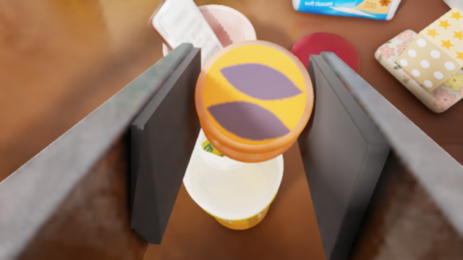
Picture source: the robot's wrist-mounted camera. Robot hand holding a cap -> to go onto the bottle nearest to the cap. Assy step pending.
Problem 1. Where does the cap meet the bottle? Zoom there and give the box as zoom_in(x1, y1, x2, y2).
zoom_in(130, 40, 340, 250)
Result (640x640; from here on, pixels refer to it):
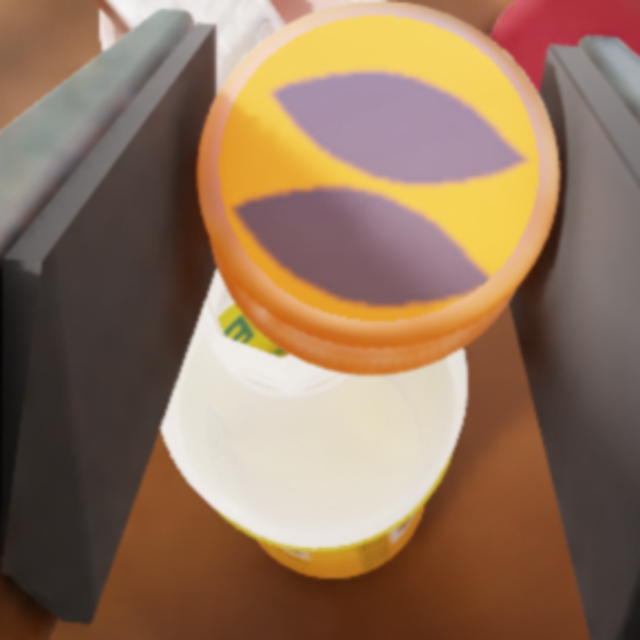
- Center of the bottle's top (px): [281, 274]
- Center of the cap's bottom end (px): [369, 218]
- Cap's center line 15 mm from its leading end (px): [375, 179]
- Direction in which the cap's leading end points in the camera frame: [0.03, 0.17, 0.98]
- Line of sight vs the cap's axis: 14°
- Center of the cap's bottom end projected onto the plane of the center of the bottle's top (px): [369, 310]
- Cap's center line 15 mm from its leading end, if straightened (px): [369, 151]
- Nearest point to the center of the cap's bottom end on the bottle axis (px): [252, 173]

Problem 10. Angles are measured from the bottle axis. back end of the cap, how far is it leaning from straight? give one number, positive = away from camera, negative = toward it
-11°

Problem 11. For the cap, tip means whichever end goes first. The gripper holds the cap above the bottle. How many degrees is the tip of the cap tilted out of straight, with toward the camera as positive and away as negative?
-11°

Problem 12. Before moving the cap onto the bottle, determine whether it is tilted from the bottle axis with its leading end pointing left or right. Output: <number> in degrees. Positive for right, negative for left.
0

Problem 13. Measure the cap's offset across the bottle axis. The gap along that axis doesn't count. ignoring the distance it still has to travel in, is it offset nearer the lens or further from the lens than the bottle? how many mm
nearer the lens, 8 mm

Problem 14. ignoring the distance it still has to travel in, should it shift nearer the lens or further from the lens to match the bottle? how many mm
further from the lens, 8 mm

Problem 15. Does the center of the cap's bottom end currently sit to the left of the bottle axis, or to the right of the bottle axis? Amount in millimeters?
Right, 12 mm

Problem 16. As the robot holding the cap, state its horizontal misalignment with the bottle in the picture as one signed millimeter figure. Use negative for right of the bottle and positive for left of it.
-12 mm
